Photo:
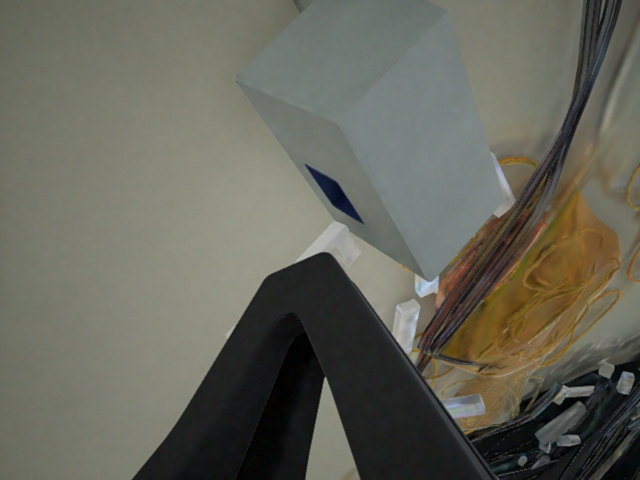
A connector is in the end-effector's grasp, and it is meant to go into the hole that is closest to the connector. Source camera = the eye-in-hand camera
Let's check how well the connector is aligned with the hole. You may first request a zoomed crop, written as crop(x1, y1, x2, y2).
crop(250, 120, 460, 330)
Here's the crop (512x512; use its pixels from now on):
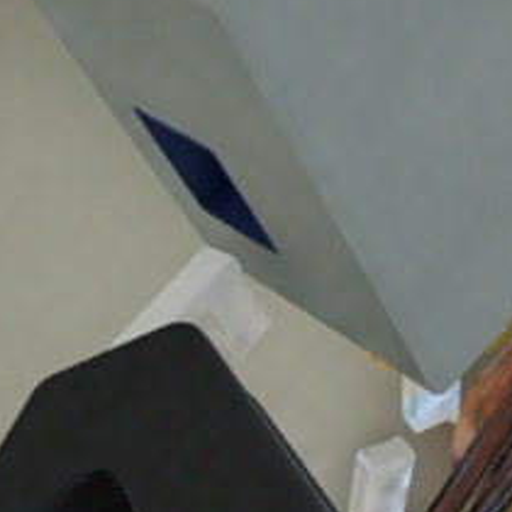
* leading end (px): [244, 280]
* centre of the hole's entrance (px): [207, 182]
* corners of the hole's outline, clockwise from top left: [135, 110], [212, 152], [277, 253], [202, 208]
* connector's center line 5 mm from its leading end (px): [203, 324]
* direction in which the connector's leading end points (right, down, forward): [0.68, -0.71, 0.17]
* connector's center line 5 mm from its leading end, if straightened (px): [203, 324]
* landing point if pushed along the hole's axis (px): [265, 258]

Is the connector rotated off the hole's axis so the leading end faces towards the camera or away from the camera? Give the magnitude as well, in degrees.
1° away

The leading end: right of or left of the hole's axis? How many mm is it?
7.6 mm right

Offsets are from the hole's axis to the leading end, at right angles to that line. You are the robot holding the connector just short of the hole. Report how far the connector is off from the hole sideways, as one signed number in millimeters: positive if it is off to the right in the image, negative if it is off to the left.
+7.6 mm

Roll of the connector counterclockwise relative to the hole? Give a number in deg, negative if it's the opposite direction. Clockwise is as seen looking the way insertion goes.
+16

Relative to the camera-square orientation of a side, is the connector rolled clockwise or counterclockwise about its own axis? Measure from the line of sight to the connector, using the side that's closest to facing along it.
clockwise

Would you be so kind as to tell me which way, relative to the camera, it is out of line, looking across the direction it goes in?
Away from the camera

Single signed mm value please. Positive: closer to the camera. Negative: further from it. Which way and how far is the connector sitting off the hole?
-5.3
